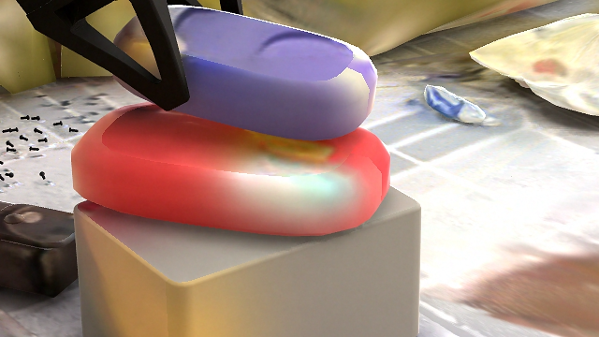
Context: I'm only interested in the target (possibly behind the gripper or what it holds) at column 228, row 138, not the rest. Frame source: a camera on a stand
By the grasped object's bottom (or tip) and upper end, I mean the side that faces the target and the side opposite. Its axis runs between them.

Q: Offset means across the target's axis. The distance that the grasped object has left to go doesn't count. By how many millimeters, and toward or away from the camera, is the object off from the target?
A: 27 mm away from the camera.
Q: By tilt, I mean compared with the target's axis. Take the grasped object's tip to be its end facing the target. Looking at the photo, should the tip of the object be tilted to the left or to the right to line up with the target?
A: To the right.
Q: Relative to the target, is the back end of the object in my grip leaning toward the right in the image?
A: Yes
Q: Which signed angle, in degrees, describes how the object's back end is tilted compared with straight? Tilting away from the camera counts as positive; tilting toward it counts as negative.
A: -3.2°
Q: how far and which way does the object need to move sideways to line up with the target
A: 6 mm left
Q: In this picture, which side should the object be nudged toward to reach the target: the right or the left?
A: It should be nudged toward the left.
